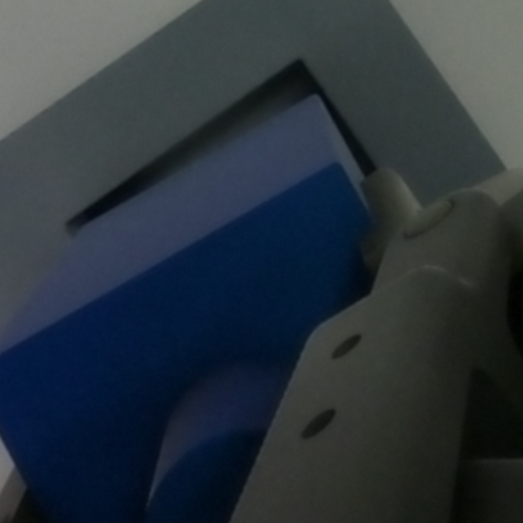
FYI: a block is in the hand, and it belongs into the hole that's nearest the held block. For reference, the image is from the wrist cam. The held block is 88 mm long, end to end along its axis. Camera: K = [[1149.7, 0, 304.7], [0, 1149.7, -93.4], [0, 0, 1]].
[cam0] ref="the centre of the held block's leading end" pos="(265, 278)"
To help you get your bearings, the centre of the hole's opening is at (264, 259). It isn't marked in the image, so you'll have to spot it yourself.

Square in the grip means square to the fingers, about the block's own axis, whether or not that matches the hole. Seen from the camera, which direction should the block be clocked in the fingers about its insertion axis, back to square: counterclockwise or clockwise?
counterclockwise

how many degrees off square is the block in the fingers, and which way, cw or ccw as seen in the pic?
6° cw

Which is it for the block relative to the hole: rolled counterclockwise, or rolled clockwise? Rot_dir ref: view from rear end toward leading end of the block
clockwise

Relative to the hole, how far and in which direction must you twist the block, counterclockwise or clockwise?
Twist it 6° counterclockwise.

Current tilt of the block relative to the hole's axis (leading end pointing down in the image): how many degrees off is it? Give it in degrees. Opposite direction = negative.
-1

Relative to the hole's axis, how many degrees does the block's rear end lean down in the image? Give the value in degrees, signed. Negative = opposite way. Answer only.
+1

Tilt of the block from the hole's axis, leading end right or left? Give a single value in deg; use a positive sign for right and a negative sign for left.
+1

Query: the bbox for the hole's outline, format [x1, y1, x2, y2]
[61, 55, 466, 469]

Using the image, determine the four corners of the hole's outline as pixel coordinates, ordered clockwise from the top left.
(61, 224), (300, 55), (466, 294), (228, 469)

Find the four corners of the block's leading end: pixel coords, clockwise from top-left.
(80, 227), (316, 92), (449, 329), (212, 468)

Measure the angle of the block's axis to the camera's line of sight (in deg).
15

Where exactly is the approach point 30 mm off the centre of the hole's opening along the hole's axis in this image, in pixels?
(264, 305)

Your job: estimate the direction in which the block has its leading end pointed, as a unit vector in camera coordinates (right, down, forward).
[-0.02, 0.06, 1.00]

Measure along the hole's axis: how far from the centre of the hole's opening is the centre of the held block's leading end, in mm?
Hard to tell when looking along the axis: probably 11 to 33 mm. A look from the side would help.

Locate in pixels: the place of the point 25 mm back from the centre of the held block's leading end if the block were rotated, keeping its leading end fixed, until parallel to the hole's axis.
(265, 321)

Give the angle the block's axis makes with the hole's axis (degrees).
1
